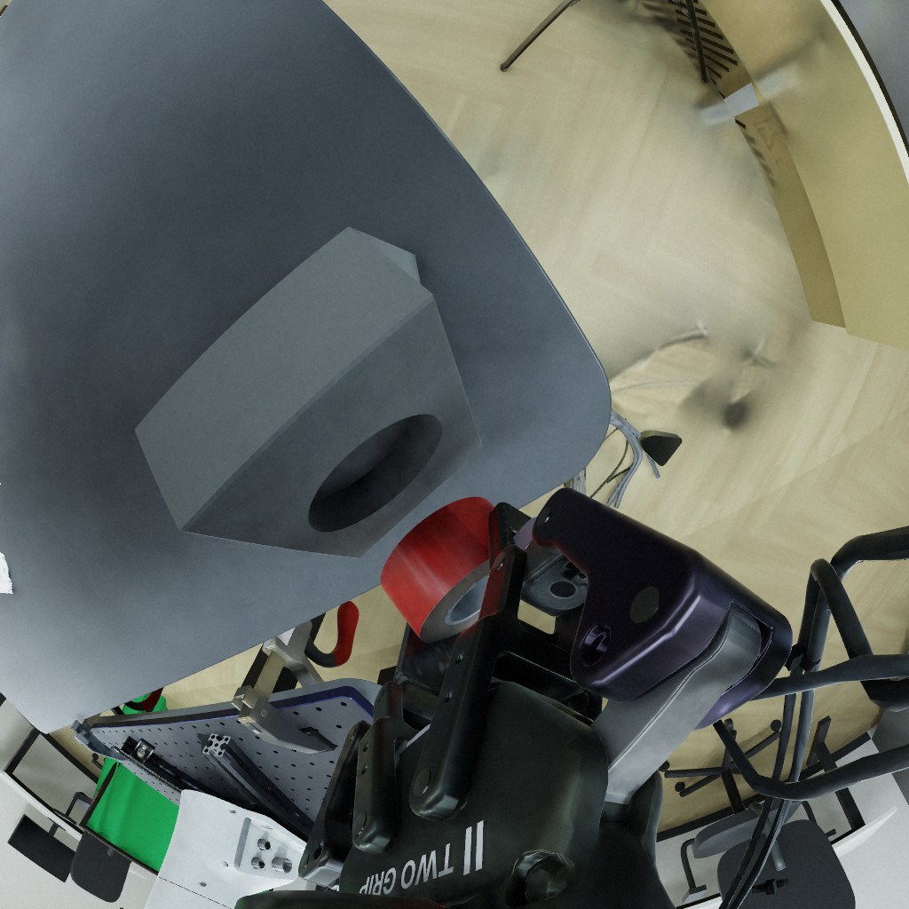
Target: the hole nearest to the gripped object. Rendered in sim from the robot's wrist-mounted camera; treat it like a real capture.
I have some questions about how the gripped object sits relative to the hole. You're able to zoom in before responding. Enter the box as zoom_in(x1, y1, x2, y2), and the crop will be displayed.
zoom_in(240, 370, 510, 640)
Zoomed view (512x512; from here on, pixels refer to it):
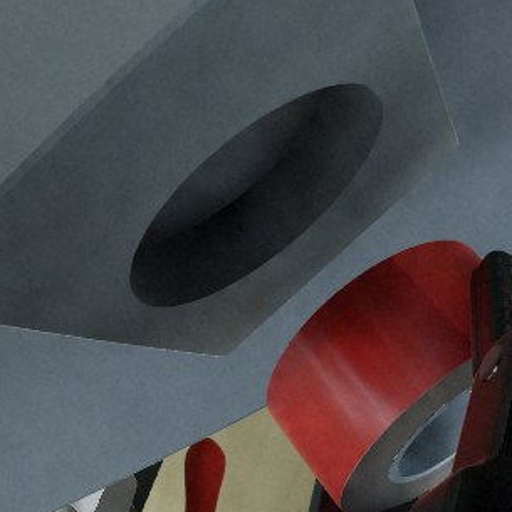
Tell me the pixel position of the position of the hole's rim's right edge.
(382, 102)
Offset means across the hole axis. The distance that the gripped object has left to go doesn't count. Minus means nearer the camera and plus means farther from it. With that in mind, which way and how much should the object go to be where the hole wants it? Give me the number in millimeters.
-33 mm
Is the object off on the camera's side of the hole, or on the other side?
the other side
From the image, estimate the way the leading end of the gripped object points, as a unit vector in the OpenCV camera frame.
[-0.60, -0.59, 0.53]
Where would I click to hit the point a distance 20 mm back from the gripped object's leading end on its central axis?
(440, 412)
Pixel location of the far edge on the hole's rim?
(294, 240)
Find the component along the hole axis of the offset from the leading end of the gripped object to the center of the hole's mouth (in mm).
24 mm
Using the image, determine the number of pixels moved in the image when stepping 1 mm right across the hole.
6.0
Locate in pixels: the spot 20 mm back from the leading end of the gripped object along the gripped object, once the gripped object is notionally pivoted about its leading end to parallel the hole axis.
(444, 415)
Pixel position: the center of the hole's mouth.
(262, 202)
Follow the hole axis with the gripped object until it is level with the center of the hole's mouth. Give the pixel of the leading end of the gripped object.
(299, 248)
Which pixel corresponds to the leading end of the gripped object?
(376, 338)
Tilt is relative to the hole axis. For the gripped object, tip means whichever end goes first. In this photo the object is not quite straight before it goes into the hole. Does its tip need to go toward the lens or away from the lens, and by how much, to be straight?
Toward the lens, 15°
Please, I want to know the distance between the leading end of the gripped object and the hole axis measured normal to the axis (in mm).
33 mm
